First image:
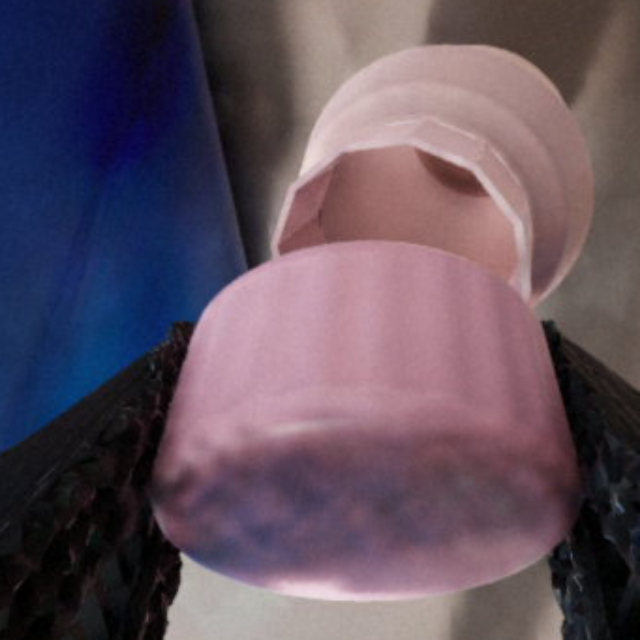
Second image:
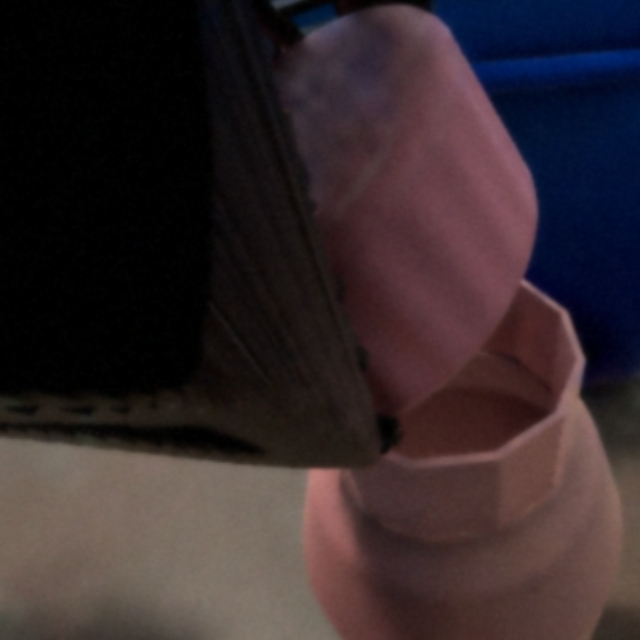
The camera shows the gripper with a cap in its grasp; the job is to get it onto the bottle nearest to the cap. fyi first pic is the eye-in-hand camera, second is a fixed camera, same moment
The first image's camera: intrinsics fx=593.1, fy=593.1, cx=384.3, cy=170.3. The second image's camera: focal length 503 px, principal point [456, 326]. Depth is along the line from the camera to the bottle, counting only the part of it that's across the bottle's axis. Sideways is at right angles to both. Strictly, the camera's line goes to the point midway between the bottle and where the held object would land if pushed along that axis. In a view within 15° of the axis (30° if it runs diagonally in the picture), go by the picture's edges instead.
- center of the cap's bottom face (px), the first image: [369, 354]
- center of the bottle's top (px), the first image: [394, 267]
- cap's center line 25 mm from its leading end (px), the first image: [368, 527]
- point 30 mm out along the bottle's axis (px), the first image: [343, 349]
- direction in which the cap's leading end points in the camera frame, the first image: [-0.01, -0.61, 0.79]
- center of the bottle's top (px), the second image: [443, 347]
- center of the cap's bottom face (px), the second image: [382, 274]
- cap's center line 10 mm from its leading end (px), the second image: [339, 234]
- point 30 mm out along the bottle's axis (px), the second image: [426, 191]
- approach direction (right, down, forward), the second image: [0.06, 0.72, 0.69]
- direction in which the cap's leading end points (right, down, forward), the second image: [0.50, 0.48, 0.72]
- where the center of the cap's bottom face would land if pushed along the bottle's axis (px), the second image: [396, 345]
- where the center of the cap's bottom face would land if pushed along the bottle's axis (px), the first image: [392, 311]

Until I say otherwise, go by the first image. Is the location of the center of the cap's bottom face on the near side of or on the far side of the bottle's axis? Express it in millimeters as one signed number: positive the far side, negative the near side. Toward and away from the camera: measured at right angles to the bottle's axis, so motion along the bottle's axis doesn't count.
+7.7

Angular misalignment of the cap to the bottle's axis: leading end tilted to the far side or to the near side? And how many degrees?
near side, 18°

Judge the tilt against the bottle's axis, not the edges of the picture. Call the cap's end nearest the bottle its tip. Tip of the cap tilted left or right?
Left

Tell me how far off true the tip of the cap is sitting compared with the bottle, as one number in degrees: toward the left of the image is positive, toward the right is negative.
24°
